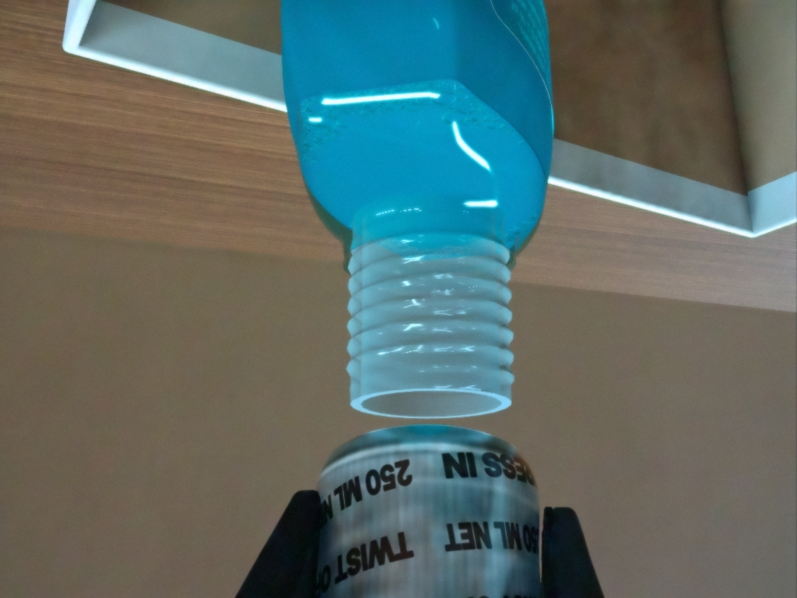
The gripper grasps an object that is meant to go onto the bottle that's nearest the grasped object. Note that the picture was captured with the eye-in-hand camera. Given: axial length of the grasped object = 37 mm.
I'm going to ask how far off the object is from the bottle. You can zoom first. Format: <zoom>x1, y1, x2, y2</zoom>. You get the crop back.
<zoom>240, 258, 580, 598</zoom>
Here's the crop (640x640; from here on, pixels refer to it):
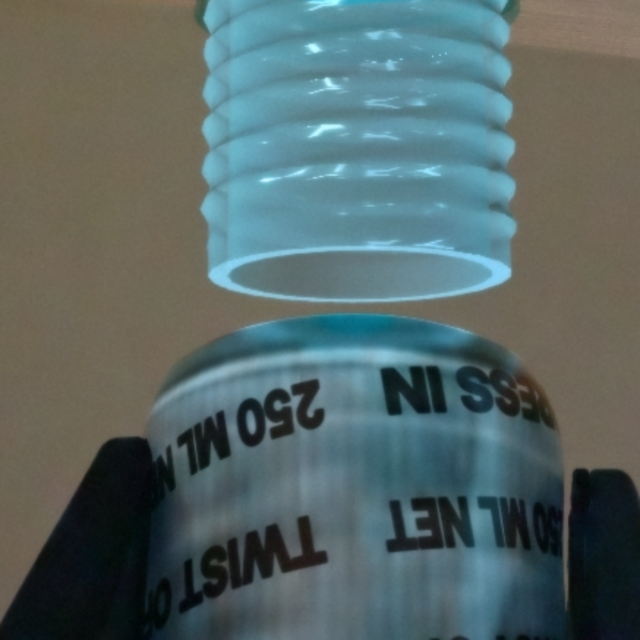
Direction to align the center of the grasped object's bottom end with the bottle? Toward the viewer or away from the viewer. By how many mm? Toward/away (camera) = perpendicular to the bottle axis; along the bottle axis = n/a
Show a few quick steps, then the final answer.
Leading end at [351, 392], bottle at [359, 276]
Gap along the axis ≈ 8.0 mm
Pushed straight on, it lands at [349, 293]
Its miss has a component of 16.7 px away from the viewer
Scale that way ≈ 2.26 px/mm
Offset = 16.7 / 2.26 = 7.4 mm
Final answer: toward, 7.4 mm
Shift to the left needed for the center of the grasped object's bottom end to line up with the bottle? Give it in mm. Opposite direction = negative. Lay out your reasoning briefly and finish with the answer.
Leading end at [351, 392], bottle at [359, 276]
Gap along the axis ≈ 8.0 mm
Pushed straight on, it lands at [349, 293]
Its miss has a component of 10.1 px to the left
Scale that way ≈ 12.5 px/mm
Offset = 10.1 / 12.5 = 0.8 mm
Final answer: -0.8
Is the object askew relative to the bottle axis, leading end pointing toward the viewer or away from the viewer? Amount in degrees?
away, 16°
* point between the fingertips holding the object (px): [350, 532]
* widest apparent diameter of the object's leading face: 387 px
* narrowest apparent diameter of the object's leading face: 153 px
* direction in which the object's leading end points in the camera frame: [0.01, -0.83, 0.55]
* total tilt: 16°
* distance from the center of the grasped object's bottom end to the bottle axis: 7.5 mm
